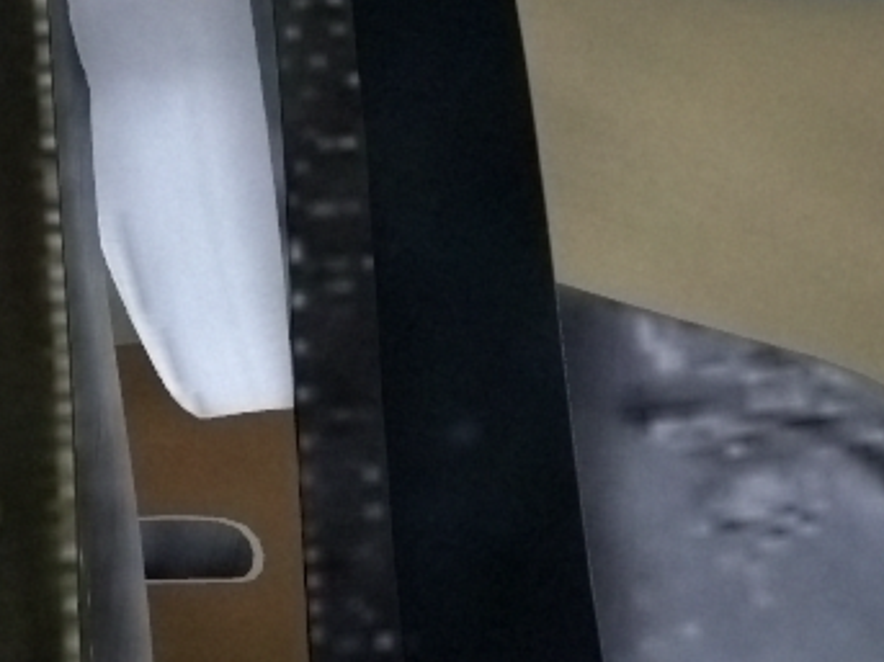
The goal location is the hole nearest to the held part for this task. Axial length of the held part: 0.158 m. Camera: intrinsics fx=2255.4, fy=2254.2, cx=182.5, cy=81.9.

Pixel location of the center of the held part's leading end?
[252, 401]
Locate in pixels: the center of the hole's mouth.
[167, 548]
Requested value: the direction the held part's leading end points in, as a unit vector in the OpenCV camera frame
[0.10, 0.43, 0.90]
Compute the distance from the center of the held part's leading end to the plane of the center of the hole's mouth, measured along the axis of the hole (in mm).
19.6
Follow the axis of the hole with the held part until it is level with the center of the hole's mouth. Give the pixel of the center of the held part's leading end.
[212, 570]
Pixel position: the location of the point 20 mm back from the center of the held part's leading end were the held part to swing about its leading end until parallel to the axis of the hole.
[302, 187]
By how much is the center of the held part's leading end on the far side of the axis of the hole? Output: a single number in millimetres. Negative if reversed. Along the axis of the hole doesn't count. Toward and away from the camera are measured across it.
-0.8
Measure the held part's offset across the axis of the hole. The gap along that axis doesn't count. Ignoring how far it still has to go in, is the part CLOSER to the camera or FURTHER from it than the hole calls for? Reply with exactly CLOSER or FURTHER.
CLOSER
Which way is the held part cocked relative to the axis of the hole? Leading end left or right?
right
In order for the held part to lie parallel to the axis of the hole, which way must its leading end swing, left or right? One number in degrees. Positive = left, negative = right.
8
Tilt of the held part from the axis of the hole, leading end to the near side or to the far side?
far side
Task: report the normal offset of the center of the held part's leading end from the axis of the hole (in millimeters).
3.4
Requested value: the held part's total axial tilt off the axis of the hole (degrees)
21
